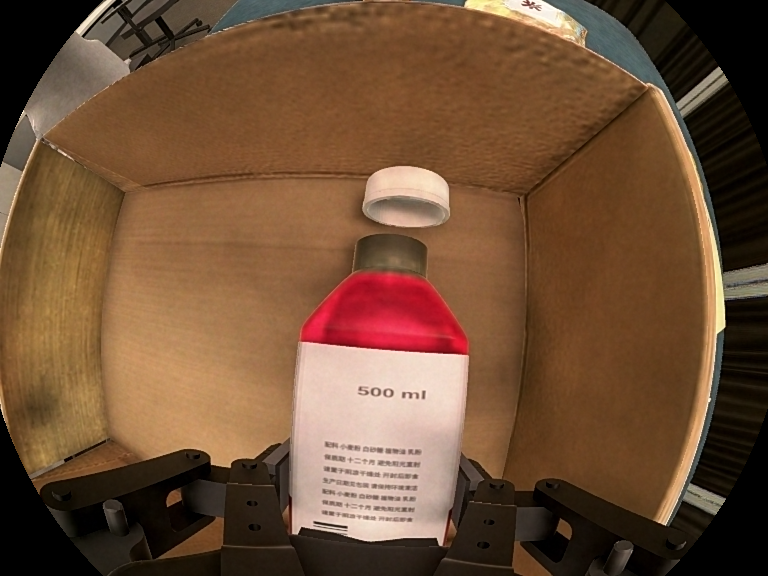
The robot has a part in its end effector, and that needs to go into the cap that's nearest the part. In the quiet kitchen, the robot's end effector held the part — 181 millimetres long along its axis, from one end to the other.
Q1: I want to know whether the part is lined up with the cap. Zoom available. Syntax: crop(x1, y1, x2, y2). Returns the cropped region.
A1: crop(260, 50, 690, 480)
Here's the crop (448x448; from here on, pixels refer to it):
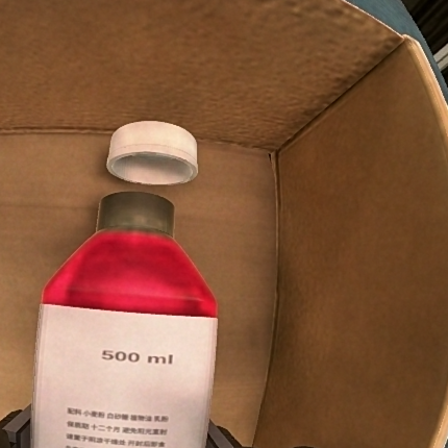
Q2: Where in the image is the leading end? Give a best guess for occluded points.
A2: (137, 208)
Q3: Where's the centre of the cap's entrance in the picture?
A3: (151, 171)
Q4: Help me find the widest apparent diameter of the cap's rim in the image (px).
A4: 80 px
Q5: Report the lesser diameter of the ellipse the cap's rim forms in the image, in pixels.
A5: 29 px
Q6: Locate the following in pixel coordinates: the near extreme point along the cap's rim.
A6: (154, 154)
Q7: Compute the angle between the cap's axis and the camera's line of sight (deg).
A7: 69°
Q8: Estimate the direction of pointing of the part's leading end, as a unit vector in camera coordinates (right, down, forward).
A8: [0.08, -0.96, 0.27]
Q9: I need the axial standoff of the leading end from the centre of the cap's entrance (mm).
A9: 17 mm
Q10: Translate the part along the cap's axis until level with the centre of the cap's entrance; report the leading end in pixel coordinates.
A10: (140, 173)
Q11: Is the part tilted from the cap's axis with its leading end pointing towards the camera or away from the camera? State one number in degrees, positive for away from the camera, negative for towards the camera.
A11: +10
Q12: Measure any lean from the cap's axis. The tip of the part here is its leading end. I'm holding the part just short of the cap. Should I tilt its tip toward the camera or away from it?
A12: Toward the camera.
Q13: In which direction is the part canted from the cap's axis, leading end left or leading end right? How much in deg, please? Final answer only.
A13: Left, 1°
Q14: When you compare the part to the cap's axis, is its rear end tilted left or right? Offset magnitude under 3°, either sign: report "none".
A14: none
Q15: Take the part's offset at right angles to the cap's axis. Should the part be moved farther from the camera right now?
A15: No
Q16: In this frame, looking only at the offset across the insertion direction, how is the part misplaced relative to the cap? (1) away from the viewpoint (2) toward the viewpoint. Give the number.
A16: 1
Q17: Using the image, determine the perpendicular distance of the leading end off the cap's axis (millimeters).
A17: 7 mm
